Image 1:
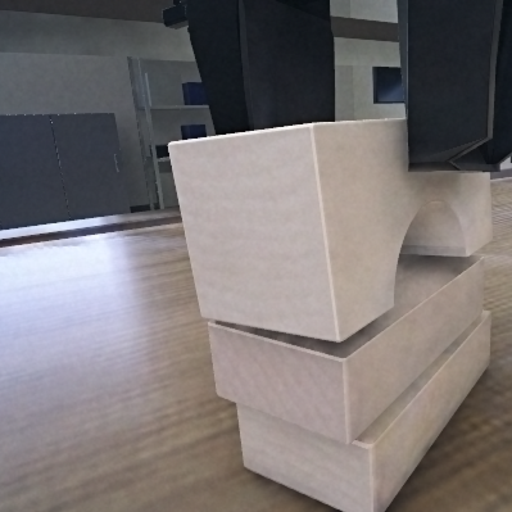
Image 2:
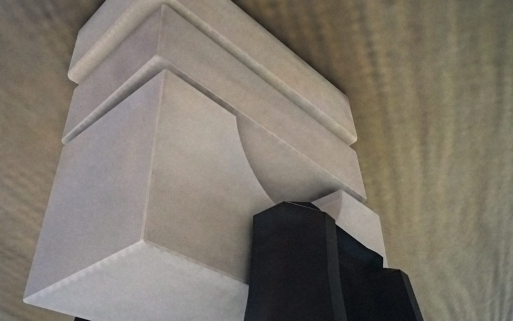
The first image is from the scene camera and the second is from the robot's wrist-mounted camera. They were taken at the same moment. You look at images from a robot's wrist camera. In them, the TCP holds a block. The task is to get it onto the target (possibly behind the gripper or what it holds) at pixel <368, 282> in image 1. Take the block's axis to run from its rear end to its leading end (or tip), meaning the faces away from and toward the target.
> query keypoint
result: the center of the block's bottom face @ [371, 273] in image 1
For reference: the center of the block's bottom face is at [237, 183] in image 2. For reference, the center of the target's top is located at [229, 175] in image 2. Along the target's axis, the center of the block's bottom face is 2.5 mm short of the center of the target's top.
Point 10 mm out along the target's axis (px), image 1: [367, 235]
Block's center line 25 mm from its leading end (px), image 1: [358, 147]
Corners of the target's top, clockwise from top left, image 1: [203, 320], [381, 242], [487, 255], [345, 359]
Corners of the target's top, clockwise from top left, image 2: [57, 143], [157, 52], [370, 200], [272, 249]
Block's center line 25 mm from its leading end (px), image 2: [235, 305]
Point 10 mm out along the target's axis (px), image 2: [230, 216]
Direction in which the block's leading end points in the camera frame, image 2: [-0.01, -0.81, 0.58]
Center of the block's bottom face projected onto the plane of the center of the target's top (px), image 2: [237, 174]
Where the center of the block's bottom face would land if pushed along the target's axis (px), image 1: [371, 285]

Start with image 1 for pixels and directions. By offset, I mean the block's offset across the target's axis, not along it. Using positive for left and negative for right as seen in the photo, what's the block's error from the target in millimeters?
-1 mm

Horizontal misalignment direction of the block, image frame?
right

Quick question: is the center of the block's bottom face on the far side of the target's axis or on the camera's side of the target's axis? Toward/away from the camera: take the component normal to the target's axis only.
Camera's side

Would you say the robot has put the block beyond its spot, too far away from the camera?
No

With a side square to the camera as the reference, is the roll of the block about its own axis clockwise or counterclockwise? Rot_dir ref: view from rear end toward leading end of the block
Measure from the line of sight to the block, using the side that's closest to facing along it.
Clockwise

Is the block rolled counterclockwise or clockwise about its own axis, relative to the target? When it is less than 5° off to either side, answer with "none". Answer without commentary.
none

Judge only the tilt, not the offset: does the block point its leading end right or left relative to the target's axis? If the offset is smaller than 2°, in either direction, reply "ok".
Right

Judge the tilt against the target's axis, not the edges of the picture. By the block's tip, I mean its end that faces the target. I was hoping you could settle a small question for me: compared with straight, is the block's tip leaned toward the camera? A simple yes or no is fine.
Yes

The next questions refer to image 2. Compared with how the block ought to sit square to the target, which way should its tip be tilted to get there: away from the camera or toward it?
Away from the camera

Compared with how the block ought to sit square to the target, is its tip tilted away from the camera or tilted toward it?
Toward it
